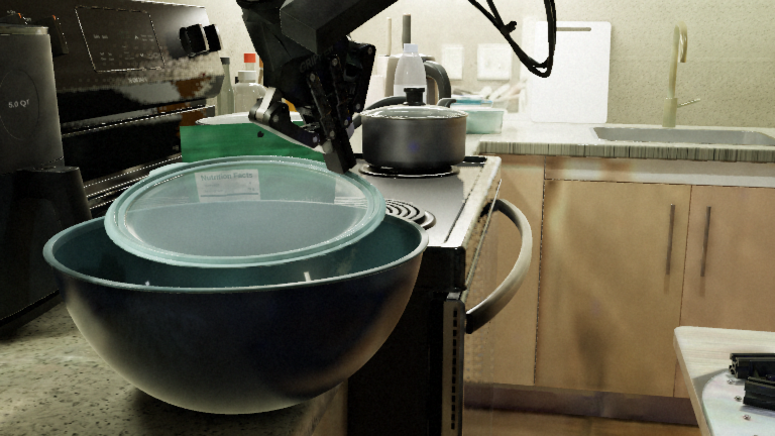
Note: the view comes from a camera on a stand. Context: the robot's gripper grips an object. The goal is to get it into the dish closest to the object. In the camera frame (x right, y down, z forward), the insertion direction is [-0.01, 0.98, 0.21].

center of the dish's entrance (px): [243, 238]
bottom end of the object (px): [247, 212]
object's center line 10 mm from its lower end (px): [246, 200]
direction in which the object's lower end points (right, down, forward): [-0.01, 0.91, 0.41]
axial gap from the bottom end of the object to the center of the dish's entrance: 17.6 mm
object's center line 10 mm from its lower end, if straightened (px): [247, 200]
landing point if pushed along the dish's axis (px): [248, 233]
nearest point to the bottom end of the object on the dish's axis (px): [242, 216]
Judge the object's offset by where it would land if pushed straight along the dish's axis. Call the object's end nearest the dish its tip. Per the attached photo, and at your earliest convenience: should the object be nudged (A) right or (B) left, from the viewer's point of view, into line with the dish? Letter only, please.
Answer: B
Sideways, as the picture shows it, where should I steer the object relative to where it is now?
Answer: Further left
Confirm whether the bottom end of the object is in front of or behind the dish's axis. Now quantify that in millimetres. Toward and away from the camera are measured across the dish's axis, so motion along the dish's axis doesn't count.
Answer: Hard to tell from this view: probably between 12.0 mm behind and 27.0 mm behind. A closer look or another angle would help.
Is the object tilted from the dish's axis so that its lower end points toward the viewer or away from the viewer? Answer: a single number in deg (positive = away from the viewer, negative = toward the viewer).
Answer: +12
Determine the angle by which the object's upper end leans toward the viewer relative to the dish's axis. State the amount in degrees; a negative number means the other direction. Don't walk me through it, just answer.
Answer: +12
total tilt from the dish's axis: 12°
